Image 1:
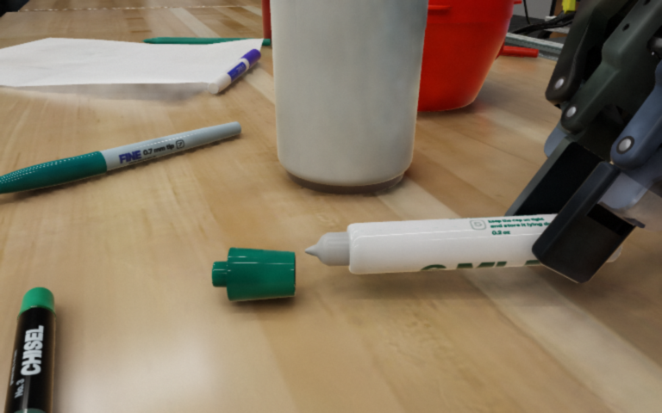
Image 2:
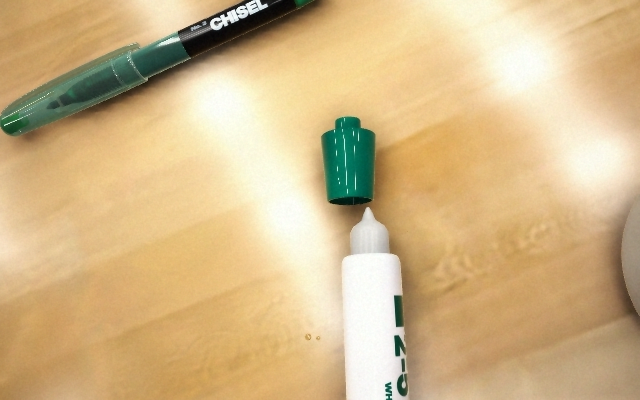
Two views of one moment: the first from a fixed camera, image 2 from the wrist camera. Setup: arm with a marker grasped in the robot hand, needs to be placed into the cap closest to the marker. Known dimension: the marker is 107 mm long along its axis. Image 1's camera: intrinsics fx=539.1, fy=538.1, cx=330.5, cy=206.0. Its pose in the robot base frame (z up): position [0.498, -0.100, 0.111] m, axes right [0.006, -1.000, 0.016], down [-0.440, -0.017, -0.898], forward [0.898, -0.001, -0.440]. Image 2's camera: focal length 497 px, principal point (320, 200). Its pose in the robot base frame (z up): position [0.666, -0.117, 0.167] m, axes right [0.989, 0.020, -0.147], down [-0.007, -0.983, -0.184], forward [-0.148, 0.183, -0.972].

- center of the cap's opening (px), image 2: (350, 201)
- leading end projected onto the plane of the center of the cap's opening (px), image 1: (295, 251)

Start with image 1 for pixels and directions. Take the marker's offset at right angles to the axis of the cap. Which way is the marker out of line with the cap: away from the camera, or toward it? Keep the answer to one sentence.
It is out of line away from the camera.

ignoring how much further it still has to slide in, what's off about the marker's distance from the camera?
it's too far
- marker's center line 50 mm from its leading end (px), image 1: (448, 244)

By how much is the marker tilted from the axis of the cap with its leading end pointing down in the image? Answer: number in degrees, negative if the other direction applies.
2

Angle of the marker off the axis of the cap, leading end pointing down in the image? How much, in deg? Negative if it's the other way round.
2
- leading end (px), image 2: (367, 207)
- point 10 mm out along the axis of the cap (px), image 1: (324, 273)
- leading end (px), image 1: (304, 251)
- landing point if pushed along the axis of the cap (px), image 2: (367, 196)
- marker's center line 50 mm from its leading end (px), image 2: (376, 378)
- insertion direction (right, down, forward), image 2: [-0.02, -0.98, 0.19]
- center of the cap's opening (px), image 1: (294, 273)

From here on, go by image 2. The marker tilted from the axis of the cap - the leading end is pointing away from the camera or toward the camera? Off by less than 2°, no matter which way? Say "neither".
away
